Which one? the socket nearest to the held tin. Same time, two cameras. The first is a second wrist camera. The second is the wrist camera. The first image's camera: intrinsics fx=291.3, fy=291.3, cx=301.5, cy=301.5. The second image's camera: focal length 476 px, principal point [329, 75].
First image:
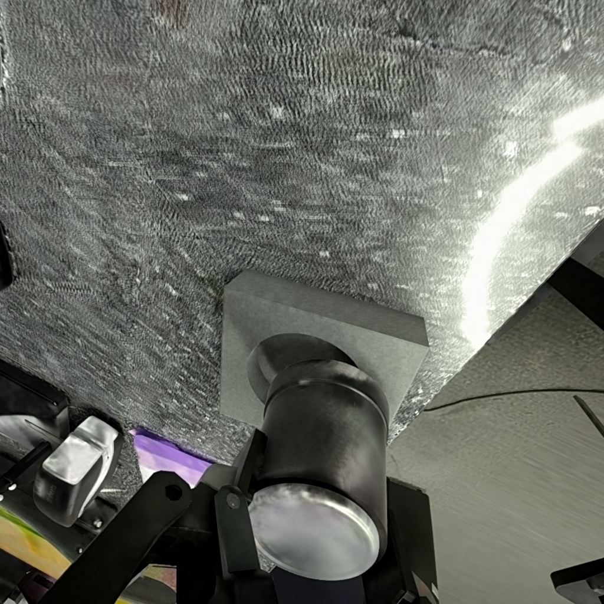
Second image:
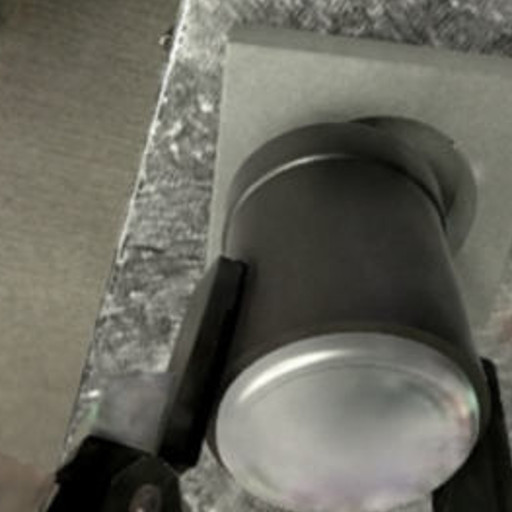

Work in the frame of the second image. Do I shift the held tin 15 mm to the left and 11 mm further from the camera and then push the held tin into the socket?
Not yet. That move goes the wrong way. Tilt the held tin's rear end 5 degrees to the right and 4 degrees nearer to the camera, pivoting on its leading end. Shift the held tin 15 mm to the right and 11 mm further from the camera. Then slide it straight in.
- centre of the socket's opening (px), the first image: [303, 383]
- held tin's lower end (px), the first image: [326, 409]
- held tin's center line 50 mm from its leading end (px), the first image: [314, 486]
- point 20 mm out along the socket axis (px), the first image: [294, 407]
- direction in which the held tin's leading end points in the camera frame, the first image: [0.19, -0.38, 0.90]
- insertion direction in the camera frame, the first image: [0.26, -0.45, 0.85]
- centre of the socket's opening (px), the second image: [375, 213]
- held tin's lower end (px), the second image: [333, 216]
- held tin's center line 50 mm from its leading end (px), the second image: [343, 348]
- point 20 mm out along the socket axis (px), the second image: [388, 247]
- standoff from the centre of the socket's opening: 10 mm
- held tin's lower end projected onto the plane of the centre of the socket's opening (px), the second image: [329, 200]
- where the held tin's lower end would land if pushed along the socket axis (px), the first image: [329, 397]
